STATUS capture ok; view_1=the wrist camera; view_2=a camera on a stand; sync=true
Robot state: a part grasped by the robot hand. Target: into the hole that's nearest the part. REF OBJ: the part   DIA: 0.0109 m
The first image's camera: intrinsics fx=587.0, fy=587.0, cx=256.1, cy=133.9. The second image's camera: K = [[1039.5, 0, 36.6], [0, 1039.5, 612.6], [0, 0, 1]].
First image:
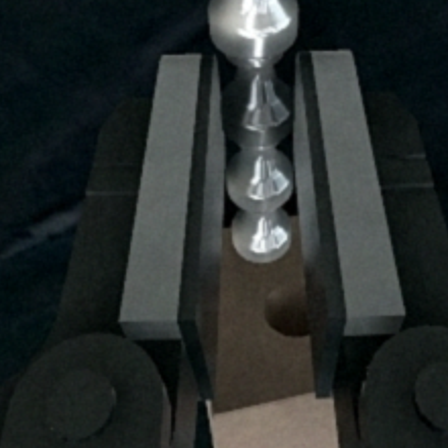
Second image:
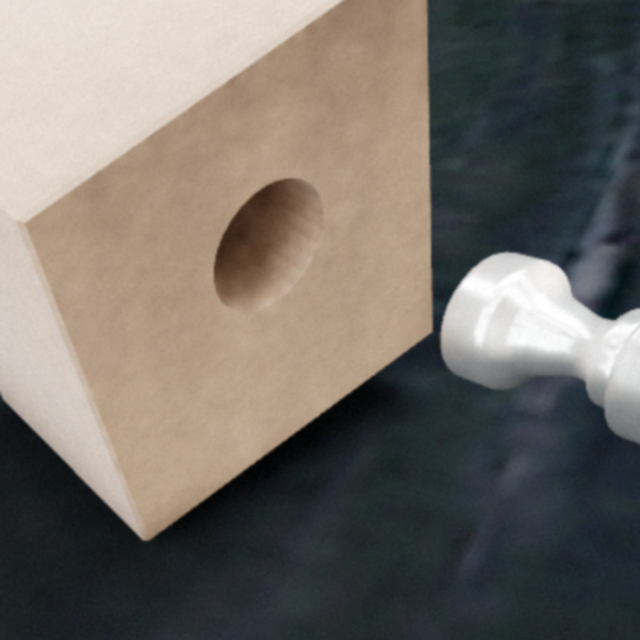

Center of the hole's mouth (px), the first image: (295, 309)
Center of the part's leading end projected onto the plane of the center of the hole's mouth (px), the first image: (263, 310)

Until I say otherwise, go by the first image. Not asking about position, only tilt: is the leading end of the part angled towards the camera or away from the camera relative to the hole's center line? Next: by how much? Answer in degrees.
12 degrees away

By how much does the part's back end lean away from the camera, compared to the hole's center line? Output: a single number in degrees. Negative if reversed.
-12
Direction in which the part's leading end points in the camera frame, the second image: [-0.47, -0.46, 0.75]
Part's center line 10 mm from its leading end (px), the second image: (582, 346)
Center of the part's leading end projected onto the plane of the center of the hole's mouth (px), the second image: (321, 222)
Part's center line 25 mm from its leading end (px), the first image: (258, 152)
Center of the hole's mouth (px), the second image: (269, 248)
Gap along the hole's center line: 21.4 mm
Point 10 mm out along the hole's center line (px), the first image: (296, 277)

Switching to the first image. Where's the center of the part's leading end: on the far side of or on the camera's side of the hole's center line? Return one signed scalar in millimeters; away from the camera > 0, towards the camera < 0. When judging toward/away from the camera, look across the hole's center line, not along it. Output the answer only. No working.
-0.3
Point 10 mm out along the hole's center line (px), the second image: (338, 291)
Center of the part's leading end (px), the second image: (484, 315)
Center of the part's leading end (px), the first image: (261, 238)

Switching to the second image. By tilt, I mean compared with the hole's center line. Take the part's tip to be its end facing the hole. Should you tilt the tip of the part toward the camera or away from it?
toward

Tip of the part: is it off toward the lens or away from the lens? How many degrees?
Away from the lens, 8°
